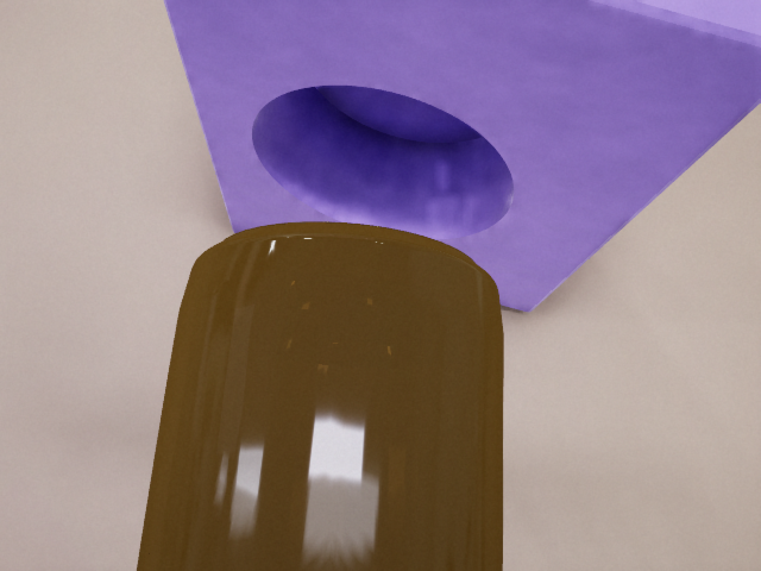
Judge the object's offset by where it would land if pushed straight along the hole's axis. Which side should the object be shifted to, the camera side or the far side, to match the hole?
The far side, 12.0 mm.
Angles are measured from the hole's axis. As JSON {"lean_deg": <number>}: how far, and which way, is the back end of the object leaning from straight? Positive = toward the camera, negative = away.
{"lean_deg": -3}
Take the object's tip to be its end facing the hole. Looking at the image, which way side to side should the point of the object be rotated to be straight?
Right
